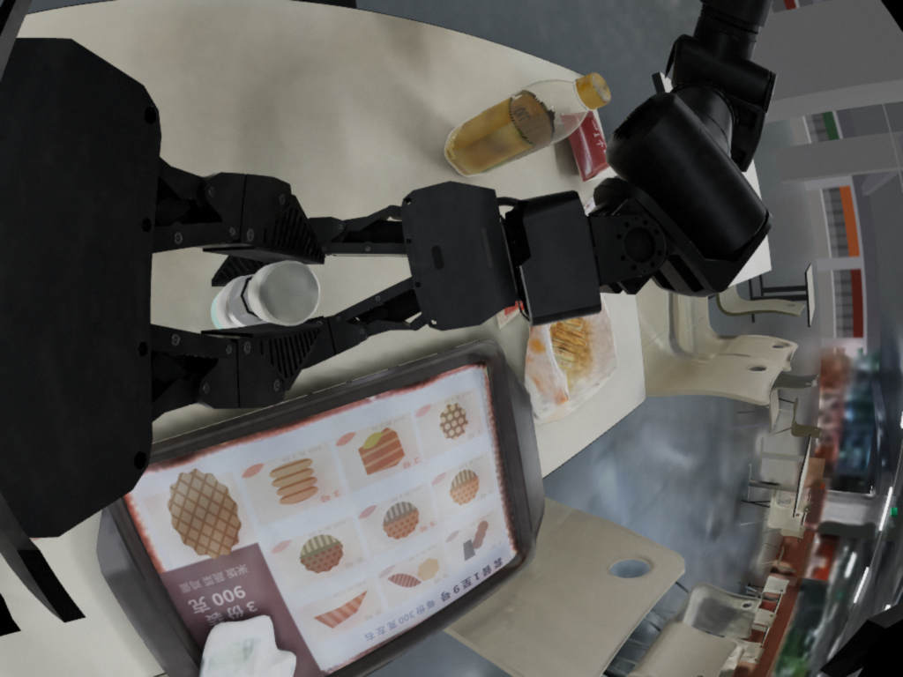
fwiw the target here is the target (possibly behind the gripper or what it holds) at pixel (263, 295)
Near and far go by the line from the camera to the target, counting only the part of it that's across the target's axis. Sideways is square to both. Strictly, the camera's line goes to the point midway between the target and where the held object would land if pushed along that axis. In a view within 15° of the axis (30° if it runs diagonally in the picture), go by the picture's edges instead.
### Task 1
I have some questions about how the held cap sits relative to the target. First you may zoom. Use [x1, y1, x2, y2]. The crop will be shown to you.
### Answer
[210, 230, 340, 360]
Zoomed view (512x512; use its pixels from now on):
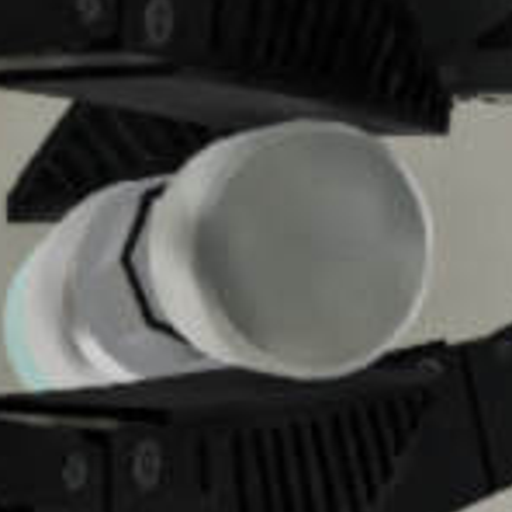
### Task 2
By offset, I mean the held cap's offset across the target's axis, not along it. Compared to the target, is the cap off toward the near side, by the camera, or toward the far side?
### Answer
Toward the far side, 4.7 mm.
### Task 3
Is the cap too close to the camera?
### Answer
No.
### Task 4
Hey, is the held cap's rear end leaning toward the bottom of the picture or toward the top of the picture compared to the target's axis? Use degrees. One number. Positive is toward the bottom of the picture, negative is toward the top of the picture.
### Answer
6.9
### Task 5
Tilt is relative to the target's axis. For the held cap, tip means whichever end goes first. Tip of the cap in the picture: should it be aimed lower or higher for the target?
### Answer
lower
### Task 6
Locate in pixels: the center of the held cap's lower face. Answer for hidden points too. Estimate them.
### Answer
(259, 249)
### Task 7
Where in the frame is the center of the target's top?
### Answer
(210, 258)
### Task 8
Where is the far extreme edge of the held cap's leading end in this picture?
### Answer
(357, 199)
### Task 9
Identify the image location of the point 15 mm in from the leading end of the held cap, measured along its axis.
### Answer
(293, 249)
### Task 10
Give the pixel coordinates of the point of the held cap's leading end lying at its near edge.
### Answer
(159, 303)
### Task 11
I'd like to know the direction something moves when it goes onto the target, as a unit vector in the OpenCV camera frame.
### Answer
[-0.62, 0.03, 0.79]
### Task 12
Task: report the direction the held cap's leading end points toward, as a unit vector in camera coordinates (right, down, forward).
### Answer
[-0.64, -0.09, 0.77]
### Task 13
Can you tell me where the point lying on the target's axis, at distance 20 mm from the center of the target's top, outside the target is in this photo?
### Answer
(245, 238)
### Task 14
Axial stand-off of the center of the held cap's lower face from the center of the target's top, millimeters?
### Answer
Hard to tell from nearly end-on: roughly 1 to 25 mm. A side view would settle it.
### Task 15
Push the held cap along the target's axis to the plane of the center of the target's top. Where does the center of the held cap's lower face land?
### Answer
(246, 256)
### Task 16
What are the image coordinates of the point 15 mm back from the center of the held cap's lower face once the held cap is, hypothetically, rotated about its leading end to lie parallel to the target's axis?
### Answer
(290, 234)
